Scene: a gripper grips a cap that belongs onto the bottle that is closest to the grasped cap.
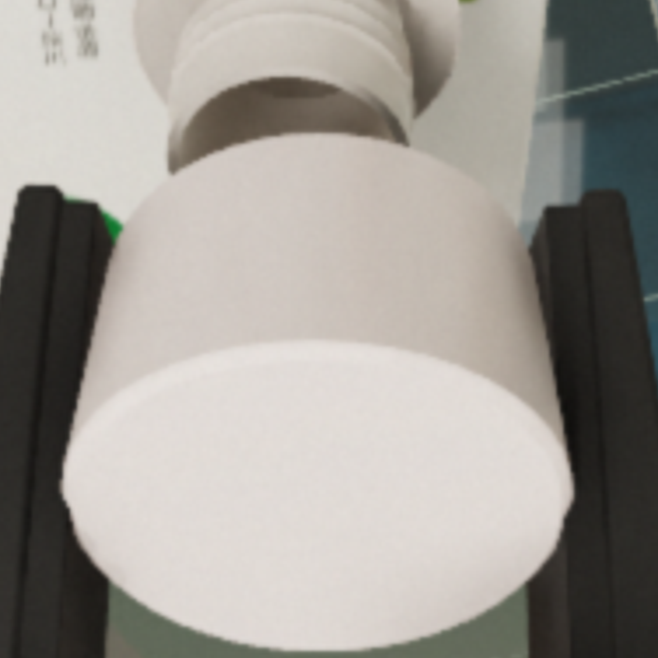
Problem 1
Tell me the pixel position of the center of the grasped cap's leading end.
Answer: (320, 304)
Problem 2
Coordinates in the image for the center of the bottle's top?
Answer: (288, 163)
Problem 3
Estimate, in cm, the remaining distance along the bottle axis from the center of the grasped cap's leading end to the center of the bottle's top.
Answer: 2.02 cm
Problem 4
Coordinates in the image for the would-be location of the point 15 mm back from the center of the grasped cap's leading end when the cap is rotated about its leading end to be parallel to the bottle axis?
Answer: (317, 430)
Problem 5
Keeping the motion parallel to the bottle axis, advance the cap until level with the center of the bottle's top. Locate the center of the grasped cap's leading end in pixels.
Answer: (323, 165)
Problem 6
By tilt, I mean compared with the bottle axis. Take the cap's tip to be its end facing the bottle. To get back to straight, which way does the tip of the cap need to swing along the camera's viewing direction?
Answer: Toward the camera
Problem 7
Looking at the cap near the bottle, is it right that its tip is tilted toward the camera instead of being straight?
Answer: No
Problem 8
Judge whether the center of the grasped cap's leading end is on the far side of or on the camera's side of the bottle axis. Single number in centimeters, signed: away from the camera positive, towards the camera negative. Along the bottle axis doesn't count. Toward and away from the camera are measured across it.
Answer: 0.00
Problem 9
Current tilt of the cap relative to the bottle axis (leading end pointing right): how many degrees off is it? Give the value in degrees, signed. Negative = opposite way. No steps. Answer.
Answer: -0.1
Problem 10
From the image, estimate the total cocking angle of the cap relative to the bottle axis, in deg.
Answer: 5.1
